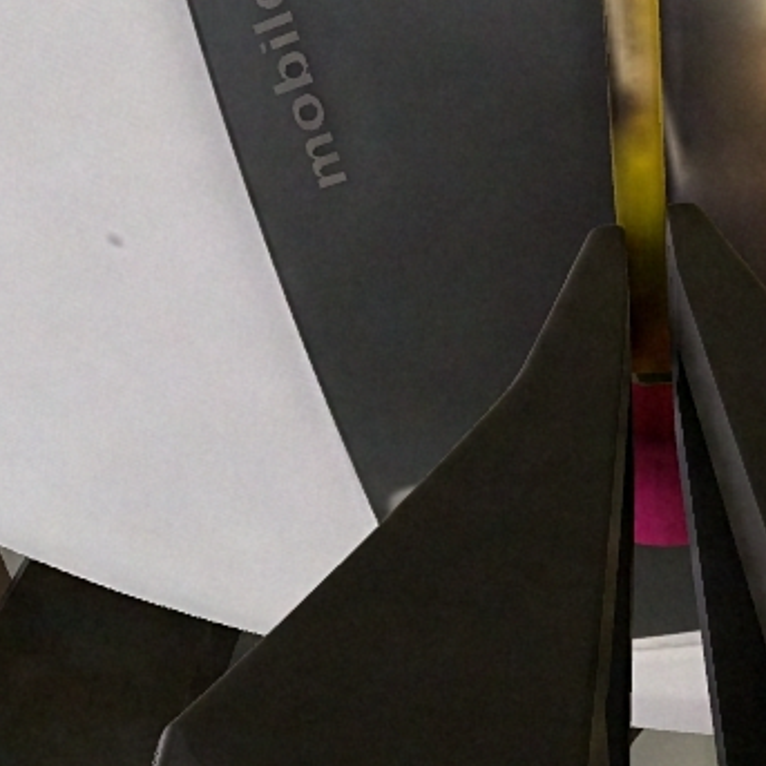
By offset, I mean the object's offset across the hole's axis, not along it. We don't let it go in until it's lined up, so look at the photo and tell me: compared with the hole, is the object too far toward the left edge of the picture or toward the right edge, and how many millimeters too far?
Toward the left edge, 1.6 mm

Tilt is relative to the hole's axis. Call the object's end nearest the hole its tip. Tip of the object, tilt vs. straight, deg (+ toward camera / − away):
-6°
